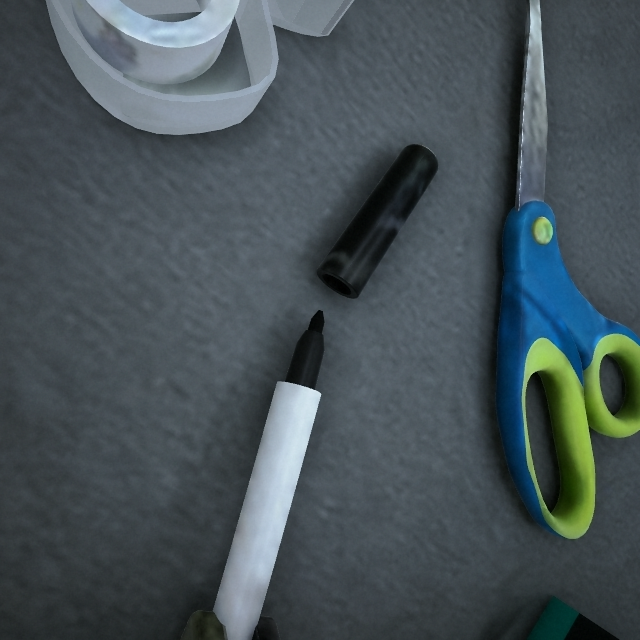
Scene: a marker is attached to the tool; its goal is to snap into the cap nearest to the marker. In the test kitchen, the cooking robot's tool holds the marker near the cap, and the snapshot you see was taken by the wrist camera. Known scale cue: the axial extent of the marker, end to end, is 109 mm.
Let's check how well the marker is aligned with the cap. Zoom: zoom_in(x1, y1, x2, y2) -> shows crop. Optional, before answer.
zoom_in(180, 210, 360, 390)
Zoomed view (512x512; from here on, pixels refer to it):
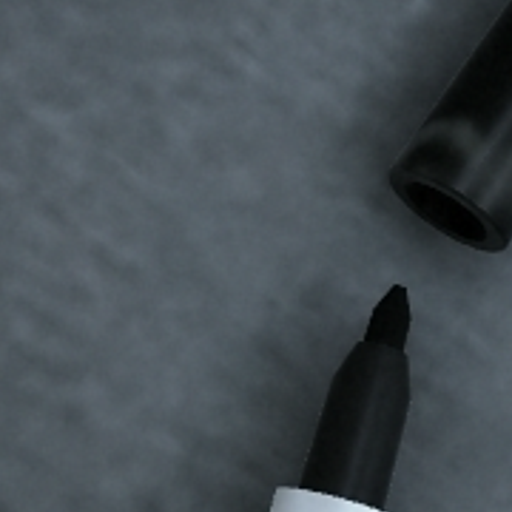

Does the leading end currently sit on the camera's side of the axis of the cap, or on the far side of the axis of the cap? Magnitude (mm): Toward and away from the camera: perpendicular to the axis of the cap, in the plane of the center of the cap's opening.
Camera's side, 1.9 mm

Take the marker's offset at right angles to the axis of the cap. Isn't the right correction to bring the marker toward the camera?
No

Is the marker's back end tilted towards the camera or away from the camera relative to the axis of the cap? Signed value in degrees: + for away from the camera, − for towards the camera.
-5

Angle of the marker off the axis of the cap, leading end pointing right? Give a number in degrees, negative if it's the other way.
-17

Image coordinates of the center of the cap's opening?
[445, 212]

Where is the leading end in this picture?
[399, 287]

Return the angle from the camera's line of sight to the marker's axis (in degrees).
72 degrees

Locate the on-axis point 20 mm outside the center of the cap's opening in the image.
[340, 371]

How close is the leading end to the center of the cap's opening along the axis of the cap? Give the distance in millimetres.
9.7 mm

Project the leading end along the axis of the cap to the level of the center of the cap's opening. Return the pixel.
[451, 209]
